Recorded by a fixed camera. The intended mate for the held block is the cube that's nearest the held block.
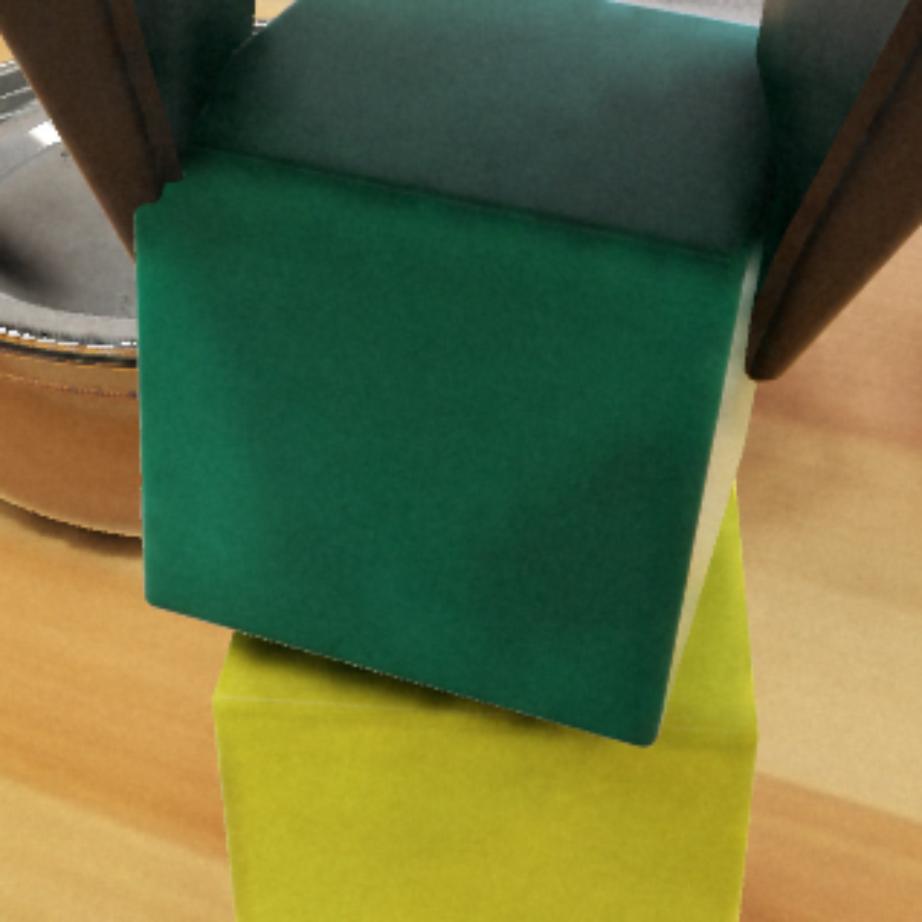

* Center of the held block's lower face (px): (466, 523)
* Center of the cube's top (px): (498, 544)
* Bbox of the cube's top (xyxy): [205, 399, 763, 737]
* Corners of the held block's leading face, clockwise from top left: (329, 352), (743, 451), (653, 758), (138, 609)
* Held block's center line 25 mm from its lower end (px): (503, 148)
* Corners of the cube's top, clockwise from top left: (298, 399), (733, 417), (763, 737), (205, 703)
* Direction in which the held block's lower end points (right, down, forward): [-0.06, 0.86, 0.51]
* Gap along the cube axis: 1.7 mm
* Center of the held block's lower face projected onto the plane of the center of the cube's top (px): (466, 546)
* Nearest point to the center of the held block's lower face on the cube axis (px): (498, 522)

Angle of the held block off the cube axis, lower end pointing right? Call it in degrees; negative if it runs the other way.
-5

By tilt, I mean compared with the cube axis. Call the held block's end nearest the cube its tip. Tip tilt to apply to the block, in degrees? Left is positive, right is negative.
-5°

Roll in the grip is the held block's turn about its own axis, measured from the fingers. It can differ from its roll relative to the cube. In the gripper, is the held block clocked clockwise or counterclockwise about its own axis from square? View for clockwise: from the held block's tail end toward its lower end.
Clockwise

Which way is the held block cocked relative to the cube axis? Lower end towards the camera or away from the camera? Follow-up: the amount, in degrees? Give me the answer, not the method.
0°

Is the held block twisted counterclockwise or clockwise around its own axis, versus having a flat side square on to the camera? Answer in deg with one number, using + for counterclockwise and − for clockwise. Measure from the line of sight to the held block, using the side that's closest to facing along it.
-14

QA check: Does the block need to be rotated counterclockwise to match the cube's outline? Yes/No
Yes

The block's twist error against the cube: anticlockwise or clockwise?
The twist error is clockwise.
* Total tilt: 5°
